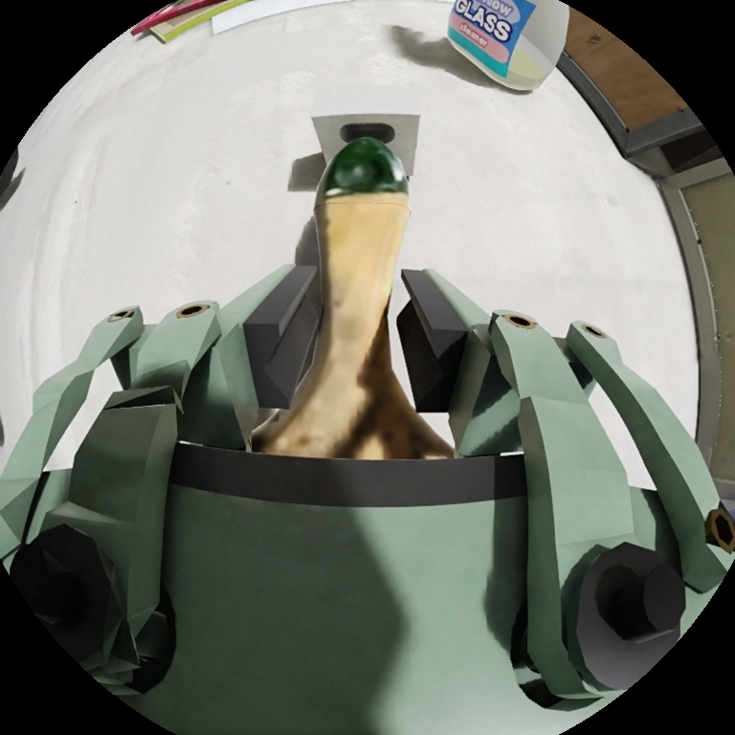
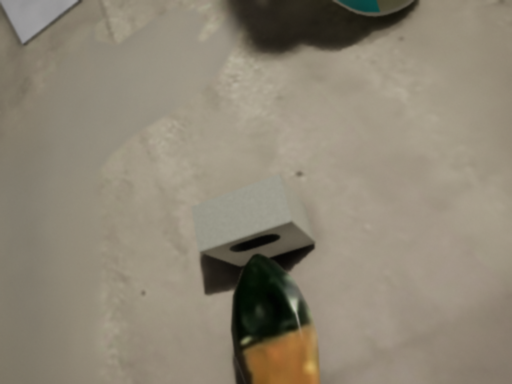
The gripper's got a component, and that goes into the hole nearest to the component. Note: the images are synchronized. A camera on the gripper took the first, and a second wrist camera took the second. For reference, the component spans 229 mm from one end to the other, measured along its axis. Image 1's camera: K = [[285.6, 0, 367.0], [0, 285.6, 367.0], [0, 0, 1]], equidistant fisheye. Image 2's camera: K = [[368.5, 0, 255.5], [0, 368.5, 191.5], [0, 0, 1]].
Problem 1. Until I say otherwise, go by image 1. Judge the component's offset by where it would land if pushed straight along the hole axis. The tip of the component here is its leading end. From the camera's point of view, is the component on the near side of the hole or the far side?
The near side.
